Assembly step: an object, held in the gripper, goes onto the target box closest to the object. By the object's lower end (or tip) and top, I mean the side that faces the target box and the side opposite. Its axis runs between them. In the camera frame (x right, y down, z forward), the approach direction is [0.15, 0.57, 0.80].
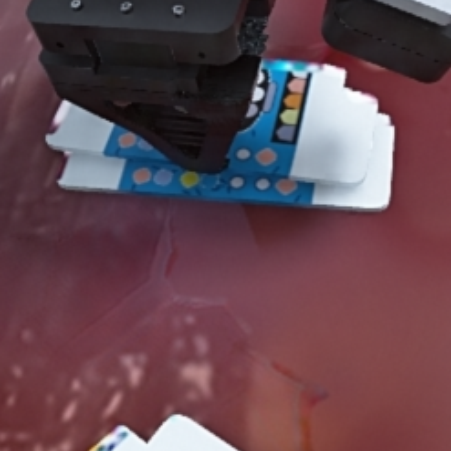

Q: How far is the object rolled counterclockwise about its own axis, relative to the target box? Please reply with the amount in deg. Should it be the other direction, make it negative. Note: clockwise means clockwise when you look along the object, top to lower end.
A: -4.0

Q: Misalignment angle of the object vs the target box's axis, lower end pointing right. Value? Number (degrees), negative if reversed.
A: -0.1

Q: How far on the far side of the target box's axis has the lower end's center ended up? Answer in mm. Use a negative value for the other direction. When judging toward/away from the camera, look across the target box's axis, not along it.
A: 14.1

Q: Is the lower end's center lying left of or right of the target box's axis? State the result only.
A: Left

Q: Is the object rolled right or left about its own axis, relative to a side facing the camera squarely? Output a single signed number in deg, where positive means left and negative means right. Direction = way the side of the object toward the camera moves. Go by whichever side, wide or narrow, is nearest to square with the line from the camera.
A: 26.1

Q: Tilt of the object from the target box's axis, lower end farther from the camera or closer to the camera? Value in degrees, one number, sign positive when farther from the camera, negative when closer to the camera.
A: -0.3
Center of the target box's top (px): (225, 136)
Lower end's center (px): (213, 111)
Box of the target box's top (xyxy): [56, 79, 393, 206]
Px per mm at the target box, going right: 2.4
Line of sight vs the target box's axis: 38.6°
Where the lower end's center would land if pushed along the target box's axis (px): (213, 112)
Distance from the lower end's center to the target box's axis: 14.3 mm
